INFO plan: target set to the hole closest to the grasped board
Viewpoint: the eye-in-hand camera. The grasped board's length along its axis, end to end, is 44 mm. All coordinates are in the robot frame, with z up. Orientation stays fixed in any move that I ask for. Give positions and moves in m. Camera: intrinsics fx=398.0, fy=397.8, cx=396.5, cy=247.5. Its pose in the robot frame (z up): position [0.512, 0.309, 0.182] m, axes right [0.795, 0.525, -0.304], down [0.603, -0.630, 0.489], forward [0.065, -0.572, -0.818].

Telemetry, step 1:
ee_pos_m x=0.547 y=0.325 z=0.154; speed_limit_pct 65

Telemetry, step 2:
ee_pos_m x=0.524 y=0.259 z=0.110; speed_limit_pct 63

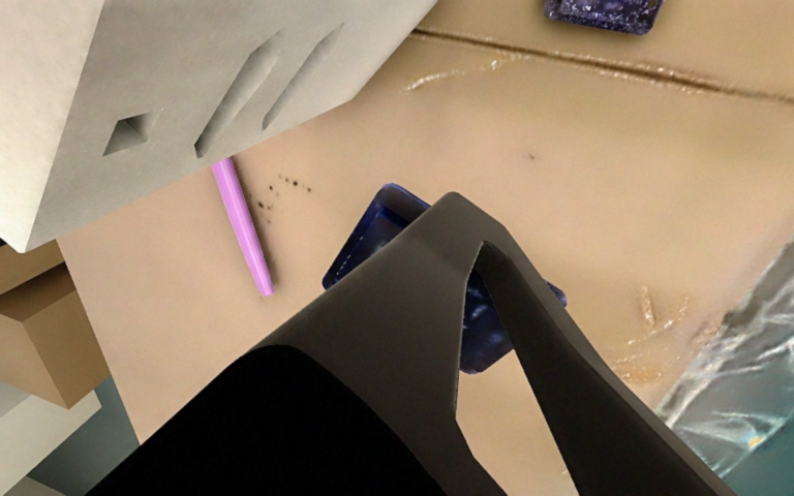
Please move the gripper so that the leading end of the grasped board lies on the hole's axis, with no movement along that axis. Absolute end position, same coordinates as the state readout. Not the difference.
x=0.524 y=0.261 z=0.108
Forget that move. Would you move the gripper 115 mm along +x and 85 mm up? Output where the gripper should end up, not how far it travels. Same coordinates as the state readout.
x=0.639 y=0.259 z=0.195
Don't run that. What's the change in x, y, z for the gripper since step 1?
x=-0.023 y=-0.066 z=-0.044
